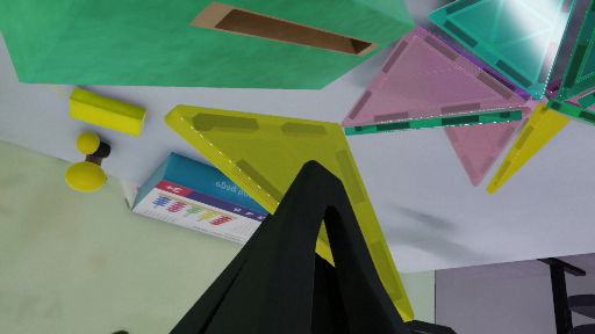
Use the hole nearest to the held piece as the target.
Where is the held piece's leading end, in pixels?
(270, 119)

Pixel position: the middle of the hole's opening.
(311, 37)

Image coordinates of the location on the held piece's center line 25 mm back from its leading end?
(297, 197)

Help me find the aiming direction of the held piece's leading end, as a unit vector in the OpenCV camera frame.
[-0.32, -0.92, 0.22]

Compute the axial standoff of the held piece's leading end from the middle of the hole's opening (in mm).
17

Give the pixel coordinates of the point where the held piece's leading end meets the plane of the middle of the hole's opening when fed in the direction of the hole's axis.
(249, 70)

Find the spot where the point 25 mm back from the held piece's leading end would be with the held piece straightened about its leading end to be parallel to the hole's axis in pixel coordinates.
(303, 195)

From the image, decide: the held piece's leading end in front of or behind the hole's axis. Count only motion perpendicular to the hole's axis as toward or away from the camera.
Behind

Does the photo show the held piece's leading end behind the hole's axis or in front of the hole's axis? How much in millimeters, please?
3 mm behind

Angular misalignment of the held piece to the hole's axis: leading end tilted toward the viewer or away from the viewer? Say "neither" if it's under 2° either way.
Away
